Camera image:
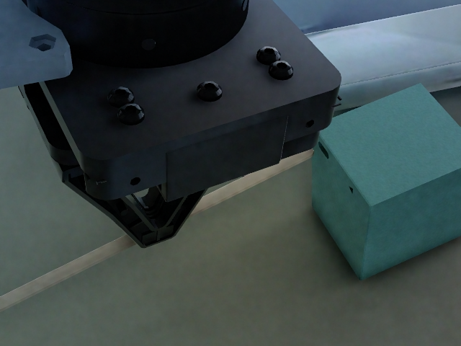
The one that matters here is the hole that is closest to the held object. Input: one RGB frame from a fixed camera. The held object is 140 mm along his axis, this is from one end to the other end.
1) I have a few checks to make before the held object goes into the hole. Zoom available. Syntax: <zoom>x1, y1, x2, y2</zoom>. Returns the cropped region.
<zoom>240, 100, 350, 210</zoom>
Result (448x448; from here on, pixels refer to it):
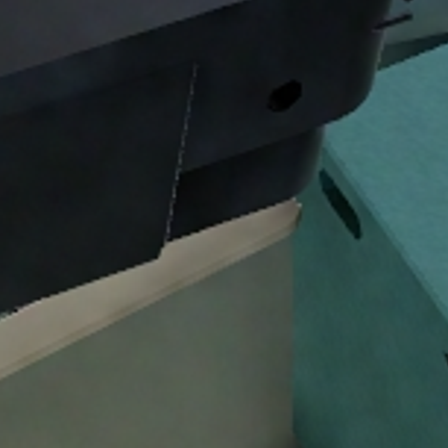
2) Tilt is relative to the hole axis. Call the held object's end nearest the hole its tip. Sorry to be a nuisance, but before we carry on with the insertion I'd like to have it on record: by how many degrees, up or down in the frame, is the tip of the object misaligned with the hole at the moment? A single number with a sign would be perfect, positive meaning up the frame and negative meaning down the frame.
+4°
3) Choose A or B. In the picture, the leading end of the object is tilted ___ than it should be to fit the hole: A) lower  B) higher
B
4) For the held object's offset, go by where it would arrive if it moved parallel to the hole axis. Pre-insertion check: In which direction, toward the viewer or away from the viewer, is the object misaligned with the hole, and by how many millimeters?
Away from the viewer, 6.4 mm
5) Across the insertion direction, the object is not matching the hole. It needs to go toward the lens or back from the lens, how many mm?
Toward the lens, 6.4 mm.
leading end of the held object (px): x=297, y=201
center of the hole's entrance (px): x=340, y=204
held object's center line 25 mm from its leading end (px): x=71, y=314
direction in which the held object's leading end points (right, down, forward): [0.88, -0.43, 0.20]
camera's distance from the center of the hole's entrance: 26.2 cm
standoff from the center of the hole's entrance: 1.7 mm
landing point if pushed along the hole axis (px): x=313, y=195
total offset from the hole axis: 6.7 mm
